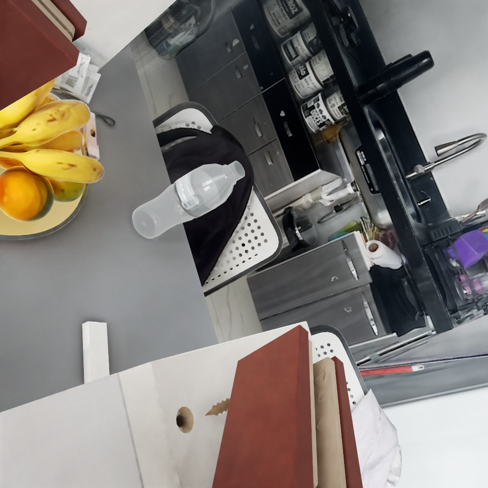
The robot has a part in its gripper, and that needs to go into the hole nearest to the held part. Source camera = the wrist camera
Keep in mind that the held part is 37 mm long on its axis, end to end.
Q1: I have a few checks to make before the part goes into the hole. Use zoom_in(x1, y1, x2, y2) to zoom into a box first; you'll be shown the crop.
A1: zoom_in(150, 370, 250, 470)
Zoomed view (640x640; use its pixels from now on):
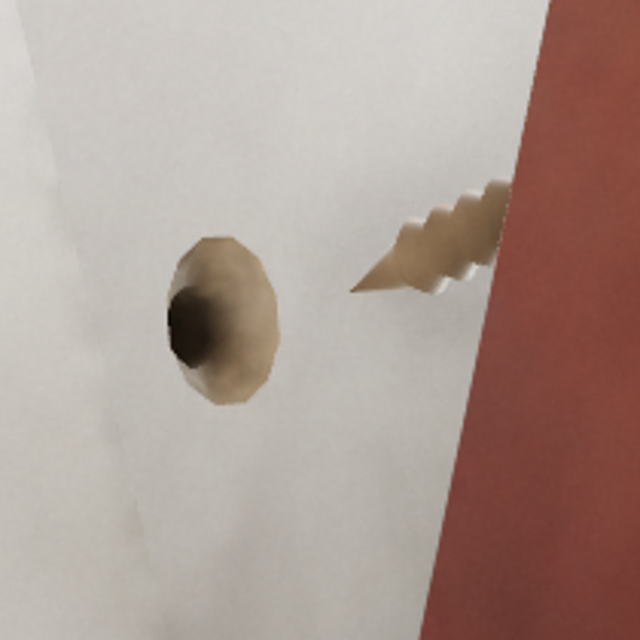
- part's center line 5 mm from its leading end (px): x=426, y=255
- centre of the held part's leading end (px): x=349, y=292
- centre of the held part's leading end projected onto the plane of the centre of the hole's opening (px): x=261, y=312
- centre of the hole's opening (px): x=224, y=319
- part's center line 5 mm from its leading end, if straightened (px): x=429, y=273

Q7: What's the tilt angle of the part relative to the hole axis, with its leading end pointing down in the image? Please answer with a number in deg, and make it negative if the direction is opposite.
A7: +10
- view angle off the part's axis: 51 degrees

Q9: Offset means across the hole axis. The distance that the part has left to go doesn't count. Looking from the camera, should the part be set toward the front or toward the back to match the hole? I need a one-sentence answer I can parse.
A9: It should be set toward the front.

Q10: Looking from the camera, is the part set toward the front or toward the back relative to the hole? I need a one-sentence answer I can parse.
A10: It is set toward the back.
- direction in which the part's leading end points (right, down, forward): [-0.76, 0.51, 0.40]
